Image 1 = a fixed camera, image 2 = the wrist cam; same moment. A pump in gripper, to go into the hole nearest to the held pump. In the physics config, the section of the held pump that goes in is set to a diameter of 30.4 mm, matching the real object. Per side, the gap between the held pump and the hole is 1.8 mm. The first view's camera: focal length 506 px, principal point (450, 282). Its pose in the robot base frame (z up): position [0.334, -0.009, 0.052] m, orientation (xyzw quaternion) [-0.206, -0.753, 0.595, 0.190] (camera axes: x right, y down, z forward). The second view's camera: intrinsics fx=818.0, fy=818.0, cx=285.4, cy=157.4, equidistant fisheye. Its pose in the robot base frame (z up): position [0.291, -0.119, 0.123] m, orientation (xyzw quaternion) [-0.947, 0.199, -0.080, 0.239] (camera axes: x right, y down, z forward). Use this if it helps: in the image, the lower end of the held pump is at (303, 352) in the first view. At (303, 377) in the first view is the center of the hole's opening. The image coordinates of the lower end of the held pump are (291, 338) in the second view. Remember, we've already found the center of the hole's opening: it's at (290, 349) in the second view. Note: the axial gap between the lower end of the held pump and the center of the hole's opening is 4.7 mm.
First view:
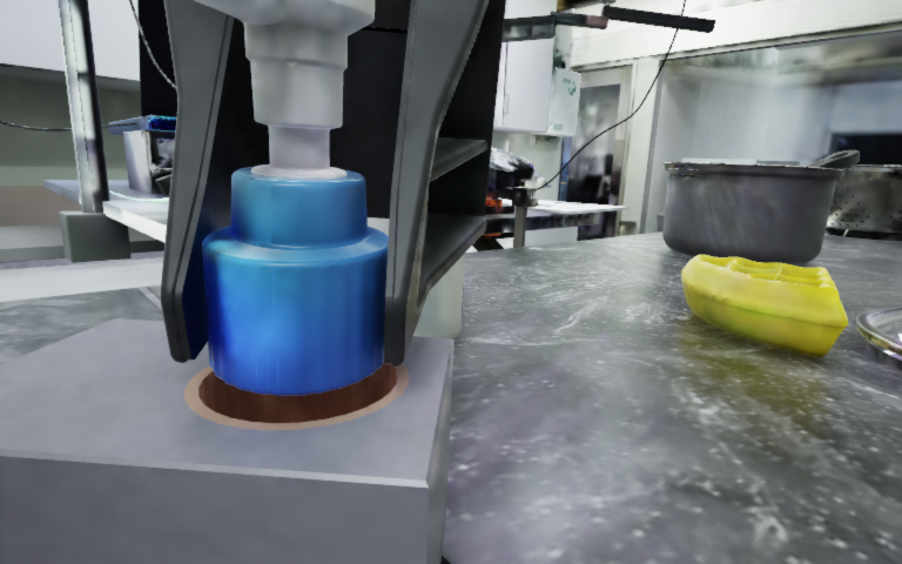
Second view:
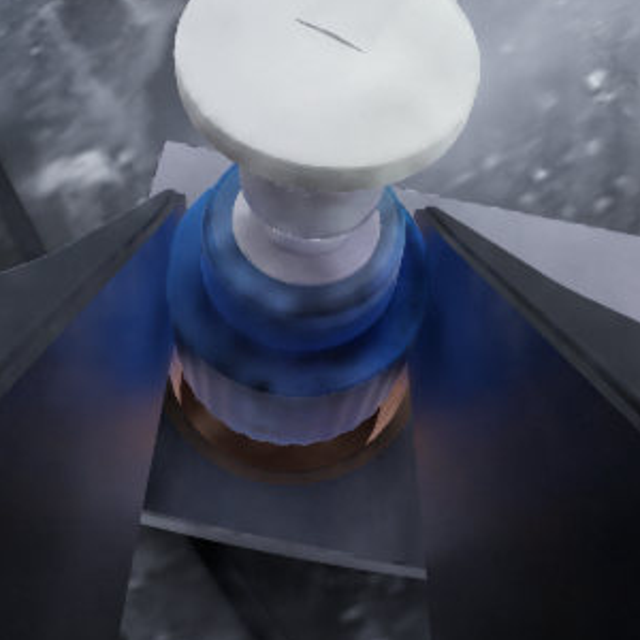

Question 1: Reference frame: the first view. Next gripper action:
Tilt the pump's back end 6° away from the camera, pivoting on its leading end. Then guide it straight in.
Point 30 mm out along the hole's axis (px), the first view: (299, 210)
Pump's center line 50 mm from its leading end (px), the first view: (295, 46)
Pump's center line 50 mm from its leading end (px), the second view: (323, 99)
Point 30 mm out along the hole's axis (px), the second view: (308, 272)
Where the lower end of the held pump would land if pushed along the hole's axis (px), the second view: (289, 347)
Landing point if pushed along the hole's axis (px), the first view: (304, 377)
